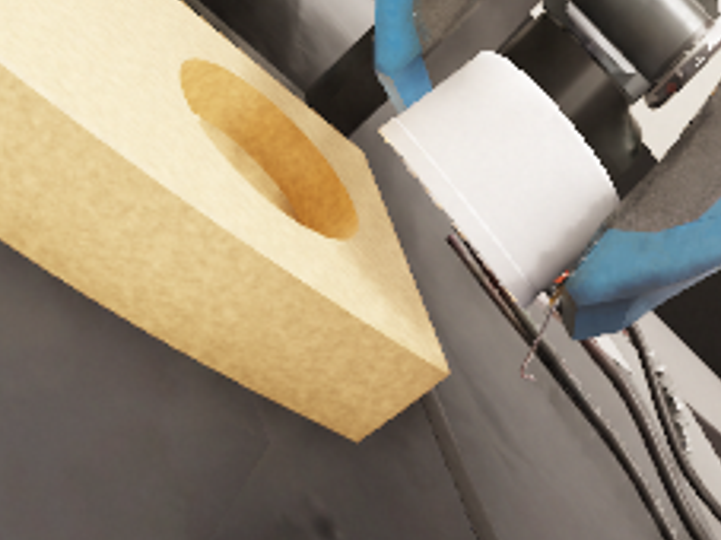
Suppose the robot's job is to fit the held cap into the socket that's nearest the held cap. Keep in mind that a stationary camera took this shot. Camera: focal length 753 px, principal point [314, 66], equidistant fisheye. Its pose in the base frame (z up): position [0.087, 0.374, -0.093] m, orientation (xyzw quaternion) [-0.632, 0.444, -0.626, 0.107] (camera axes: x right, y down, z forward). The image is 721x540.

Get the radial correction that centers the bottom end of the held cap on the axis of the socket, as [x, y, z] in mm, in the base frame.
[16.3, 26.6, 0.0]
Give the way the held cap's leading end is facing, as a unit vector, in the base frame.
[-0.12, 0.18, -0.98]
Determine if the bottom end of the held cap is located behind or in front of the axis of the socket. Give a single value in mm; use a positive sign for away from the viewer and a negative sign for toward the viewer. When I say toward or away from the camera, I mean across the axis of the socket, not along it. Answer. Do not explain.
+1.7
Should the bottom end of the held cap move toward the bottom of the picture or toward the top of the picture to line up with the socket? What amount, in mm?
up, 31.2 mm
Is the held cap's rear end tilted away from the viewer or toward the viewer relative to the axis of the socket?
away
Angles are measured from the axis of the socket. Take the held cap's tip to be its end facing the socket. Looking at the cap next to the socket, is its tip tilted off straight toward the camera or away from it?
Its tip is tilted off toward the camera.
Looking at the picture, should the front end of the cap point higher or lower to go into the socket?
lower
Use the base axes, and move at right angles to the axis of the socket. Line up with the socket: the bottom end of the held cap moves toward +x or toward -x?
+x
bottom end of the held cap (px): [450, 220]
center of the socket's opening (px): [272, 145]
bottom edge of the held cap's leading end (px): [520, 308]
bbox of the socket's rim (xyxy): [179, 58, 358, 240]
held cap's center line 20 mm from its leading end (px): [538, 148]
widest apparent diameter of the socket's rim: 244 px
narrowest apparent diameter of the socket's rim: 75 px
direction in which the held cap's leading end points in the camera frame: [-0.78, 0.62, 0.00]
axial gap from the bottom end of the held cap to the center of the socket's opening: 14.1 mm
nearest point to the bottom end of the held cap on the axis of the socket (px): [327, 91]
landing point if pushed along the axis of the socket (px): [392, 271]
